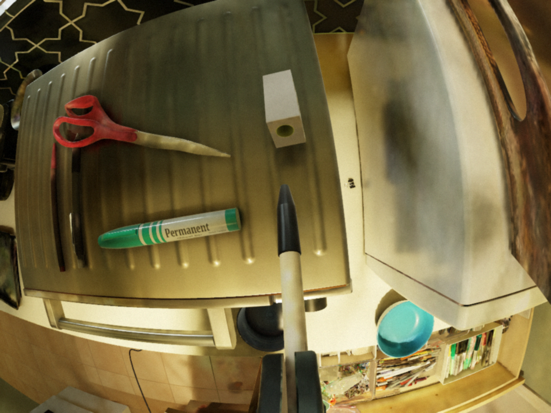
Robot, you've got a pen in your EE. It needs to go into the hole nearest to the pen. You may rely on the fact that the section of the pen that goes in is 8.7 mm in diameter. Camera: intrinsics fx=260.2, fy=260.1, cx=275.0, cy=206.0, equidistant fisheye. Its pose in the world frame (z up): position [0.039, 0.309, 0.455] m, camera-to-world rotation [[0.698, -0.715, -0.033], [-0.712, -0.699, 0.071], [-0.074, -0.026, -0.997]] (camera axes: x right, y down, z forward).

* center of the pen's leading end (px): (284, 186)
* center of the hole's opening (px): (285, 131)
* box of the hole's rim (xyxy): [276, 125, 293, 136]
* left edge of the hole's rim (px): (276, 132)
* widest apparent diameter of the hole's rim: 17 px
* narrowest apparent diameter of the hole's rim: 12 px
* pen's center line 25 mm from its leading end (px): (288, 235)
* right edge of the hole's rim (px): (293, 130)
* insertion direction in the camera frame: [-0.07, -0.89, 0.45]
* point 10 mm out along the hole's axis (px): (286, 144)
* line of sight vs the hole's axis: 47°
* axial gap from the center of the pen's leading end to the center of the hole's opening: 38.7 mm
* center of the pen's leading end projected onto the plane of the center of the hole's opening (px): (277, 125)
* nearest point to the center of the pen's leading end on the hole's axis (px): (292, 191)
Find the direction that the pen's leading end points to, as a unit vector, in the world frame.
[0.55, 0.65, -0.53]
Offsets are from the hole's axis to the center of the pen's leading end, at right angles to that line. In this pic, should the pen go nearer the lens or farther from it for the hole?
Farther
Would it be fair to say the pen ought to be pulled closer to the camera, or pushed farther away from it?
pushed
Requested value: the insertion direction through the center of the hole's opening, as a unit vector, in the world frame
[0.57, 0.71, -0.42]
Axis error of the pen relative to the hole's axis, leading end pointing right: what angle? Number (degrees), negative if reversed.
1
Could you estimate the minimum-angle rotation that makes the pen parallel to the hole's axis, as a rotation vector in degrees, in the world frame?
[6, -4, 1]
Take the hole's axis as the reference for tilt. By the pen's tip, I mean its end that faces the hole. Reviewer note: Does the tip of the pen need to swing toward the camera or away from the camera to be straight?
The tip needs to swing 7° toward the camera.
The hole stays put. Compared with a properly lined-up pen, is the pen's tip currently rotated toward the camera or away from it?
The tip is rotated 7° away from the camera.
